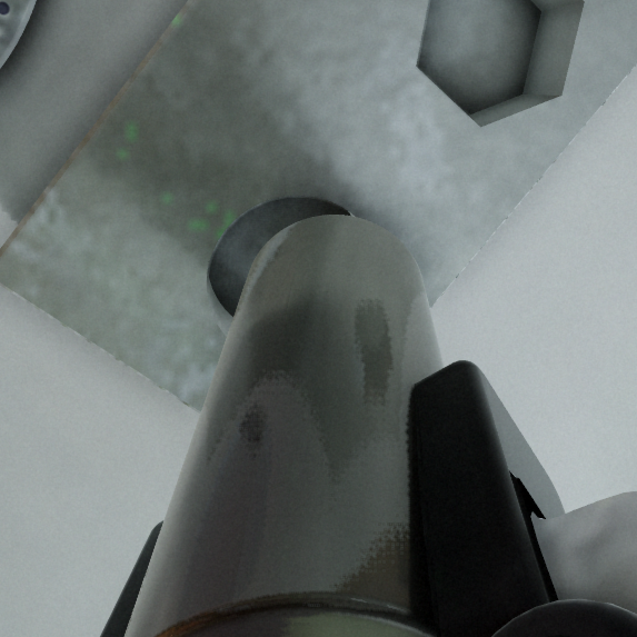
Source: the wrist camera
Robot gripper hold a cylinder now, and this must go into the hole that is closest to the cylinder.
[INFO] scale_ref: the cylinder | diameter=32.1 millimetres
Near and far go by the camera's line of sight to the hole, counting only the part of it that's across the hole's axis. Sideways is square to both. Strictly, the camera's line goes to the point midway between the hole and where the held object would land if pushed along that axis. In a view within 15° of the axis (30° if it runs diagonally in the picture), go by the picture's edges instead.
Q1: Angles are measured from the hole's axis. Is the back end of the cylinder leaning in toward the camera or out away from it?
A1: away
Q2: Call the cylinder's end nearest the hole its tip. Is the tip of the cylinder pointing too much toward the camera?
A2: Yes
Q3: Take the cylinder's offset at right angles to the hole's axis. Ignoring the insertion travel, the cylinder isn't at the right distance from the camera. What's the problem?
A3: It's too far from the camera.
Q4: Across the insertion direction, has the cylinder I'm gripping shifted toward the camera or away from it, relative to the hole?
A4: It has shifted away from the camera.
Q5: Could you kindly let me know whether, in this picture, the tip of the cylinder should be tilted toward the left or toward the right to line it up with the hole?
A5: The tip should be tilted toward the left.
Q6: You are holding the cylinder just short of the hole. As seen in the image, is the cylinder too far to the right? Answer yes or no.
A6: Yes
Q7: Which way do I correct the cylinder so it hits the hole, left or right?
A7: left
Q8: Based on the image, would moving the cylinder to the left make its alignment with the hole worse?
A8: No
